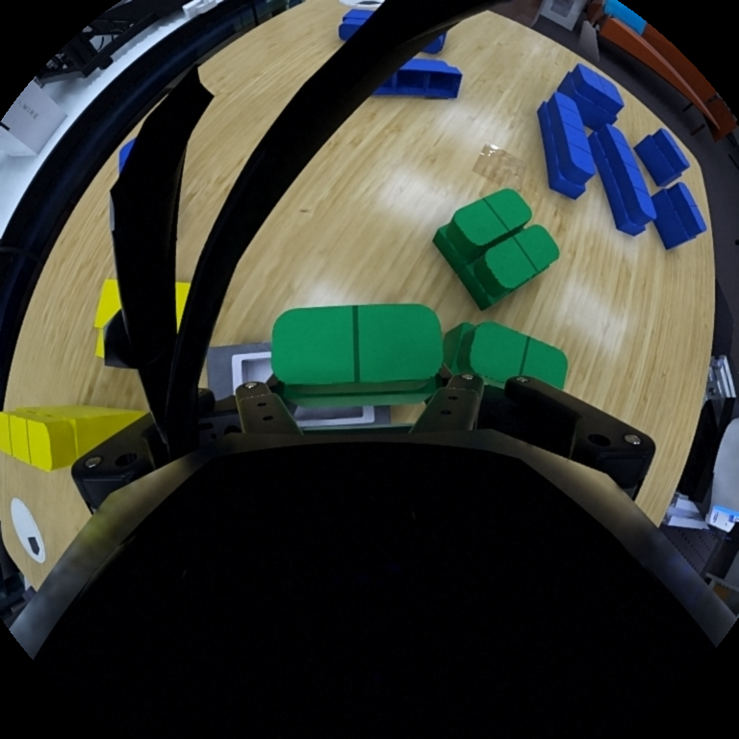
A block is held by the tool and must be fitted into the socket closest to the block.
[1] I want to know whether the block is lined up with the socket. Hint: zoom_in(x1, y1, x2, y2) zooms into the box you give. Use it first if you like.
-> zoom_in(140, 190, 550, 600)
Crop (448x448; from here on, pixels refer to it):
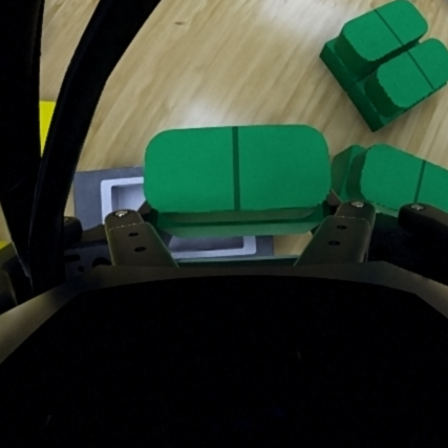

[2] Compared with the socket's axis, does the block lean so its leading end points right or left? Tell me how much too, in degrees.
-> 1° right

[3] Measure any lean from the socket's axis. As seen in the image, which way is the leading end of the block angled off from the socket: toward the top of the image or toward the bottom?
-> bottom

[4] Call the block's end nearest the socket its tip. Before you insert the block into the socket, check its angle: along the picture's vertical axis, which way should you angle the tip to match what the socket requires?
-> Up

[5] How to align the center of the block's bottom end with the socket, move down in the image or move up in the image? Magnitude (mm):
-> 6.3 mm down

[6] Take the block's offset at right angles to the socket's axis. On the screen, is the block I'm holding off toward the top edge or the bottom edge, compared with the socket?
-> top
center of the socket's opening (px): (174, 216)
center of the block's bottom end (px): (240, 203)
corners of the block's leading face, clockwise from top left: (176, 175), (303, 170), (307, 233), (176, 238)
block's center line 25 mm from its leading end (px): (239, 191)
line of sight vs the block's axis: 12°
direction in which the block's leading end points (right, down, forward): [0.00, 0.22, 0.98]

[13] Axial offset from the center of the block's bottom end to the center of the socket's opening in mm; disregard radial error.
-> Unclear from nearly end-on: about 0 to 10 mm. A look from the side would help.
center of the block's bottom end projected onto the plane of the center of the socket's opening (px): (240, 204)
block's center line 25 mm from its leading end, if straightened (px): (240, 202)
